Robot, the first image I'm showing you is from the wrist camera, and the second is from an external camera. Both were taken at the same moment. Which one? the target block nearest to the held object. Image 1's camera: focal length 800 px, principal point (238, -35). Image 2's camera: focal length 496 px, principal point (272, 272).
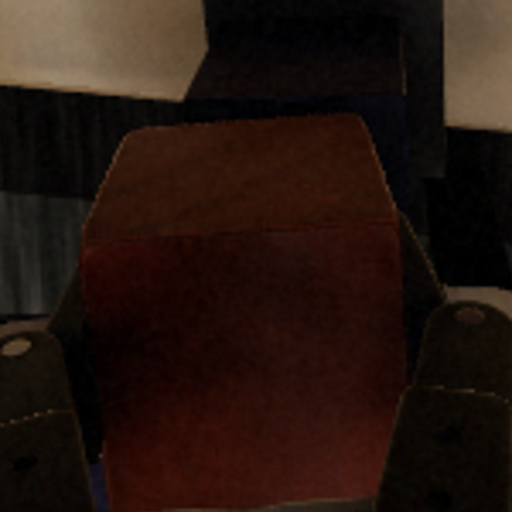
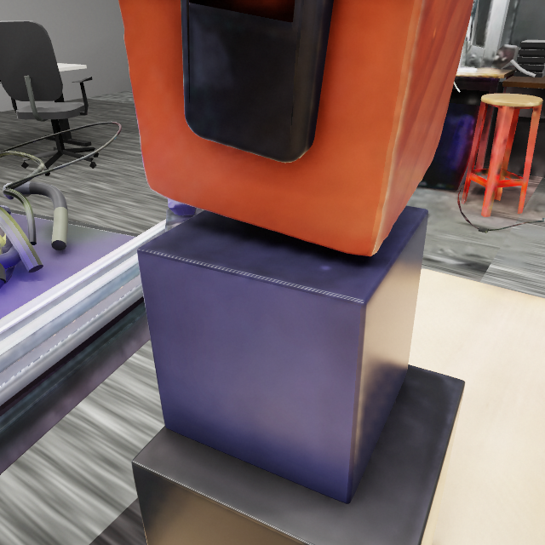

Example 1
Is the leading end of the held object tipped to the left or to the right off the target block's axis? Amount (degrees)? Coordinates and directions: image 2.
left, 3°

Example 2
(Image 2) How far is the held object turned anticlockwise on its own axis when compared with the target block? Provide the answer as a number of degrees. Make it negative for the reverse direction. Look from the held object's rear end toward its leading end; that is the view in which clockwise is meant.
1

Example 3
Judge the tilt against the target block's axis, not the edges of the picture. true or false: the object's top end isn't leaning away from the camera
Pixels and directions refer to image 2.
true

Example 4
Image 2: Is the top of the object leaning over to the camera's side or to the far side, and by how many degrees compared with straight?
To the camera's side, 11 degrees.

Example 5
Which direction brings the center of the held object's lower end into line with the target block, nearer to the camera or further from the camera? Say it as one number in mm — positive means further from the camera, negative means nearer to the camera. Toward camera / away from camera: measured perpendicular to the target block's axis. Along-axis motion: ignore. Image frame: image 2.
-9.2

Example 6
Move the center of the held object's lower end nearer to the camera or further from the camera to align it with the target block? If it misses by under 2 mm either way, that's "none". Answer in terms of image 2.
nearer
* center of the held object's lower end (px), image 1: (253, 230)
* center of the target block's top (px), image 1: (297, 197)
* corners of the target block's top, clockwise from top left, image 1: (180, 98), (406, 97), (412, 294), (201, 286)
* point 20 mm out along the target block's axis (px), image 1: (289, 253)
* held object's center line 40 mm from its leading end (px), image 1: (252, 344)
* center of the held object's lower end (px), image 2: (302, 174)
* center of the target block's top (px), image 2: (294, 226)
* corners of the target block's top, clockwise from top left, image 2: (134, 247), (254, 181), (430, 207), (363, 302)
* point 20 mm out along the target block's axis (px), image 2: (294, 135)
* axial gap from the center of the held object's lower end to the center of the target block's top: 9.1 mm
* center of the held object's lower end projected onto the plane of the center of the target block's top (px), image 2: (301, 211)
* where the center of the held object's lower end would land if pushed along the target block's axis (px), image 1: (258, 206)
